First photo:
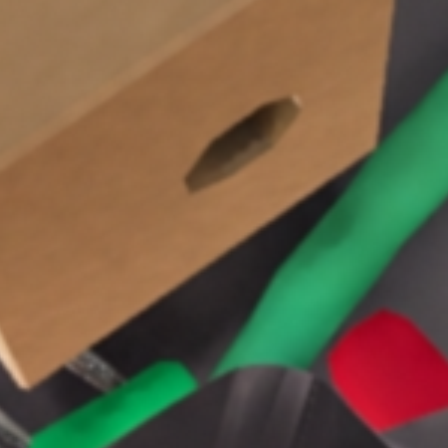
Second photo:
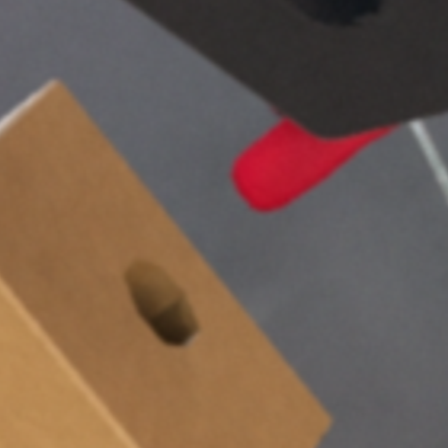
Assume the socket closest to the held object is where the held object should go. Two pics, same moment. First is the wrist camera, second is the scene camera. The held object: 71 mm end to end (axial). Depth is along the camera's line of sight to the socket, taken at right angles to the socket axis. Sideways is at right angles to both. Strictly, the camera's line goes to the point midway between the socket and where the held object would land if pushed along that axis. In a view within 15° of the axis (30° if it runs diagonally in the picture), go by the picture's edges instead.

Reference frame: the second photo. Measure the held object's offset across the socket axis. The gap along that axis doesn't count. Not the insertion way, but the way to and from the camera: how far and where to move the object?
2.8 mm farther from the camera
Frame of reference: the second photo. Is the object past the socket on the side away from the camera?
No
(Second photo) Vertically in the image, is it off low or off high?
High
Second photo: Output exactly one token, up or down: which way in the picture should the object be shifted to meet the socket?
down
